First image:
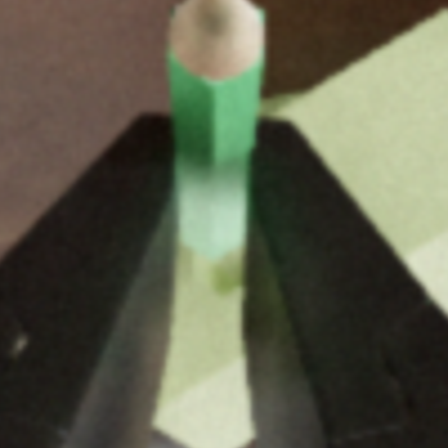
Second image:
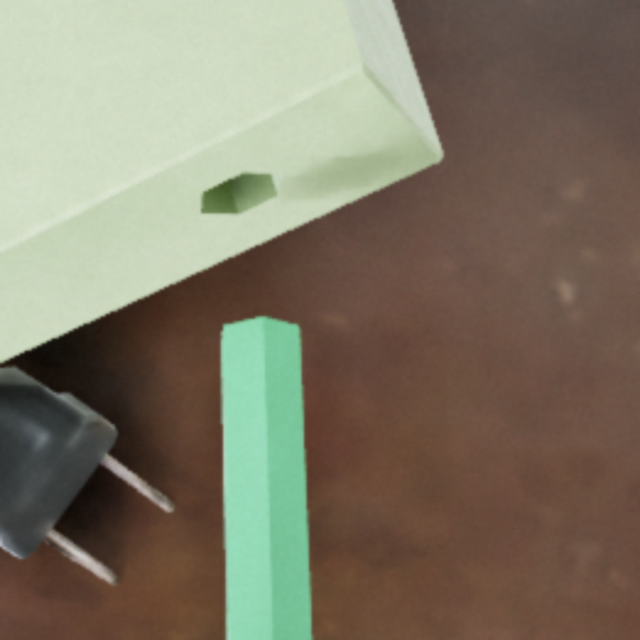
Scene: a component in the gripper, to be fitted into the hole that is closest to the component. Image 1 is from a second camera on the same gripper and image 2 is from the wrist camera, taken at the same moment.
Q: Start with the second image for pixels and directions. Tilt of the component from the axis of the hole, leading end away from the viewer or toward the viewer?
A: away
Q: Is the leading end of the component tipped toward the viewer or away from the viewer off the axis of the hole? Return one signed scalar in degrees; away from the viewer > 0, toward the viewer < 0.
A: 7
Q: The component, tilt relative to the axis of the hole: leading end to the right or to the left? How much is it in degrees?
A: 13 degrees right
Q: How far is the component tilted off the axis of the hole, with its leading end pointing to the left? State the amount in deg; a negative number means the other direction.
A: -13
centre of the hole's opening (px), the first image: (224, 258)
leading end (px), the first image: (212, 226)
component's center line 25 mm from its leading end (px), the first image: (213, 179)
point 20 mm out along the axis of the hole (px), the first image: (182, 214)
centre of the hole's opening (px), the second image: (240, 194)
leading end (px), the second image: (259, 333)
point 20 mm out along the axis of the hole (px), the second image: (298, 391)
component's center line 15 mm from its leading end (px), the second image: (264, 489)
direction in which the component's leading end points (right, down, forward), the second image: [-0.01, -0.96, 0.30]
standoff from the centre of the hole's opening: 13.7 mm
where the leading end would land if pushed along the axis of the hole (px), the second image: (221, 200)
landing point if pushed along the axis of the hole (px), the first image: (240, 256)
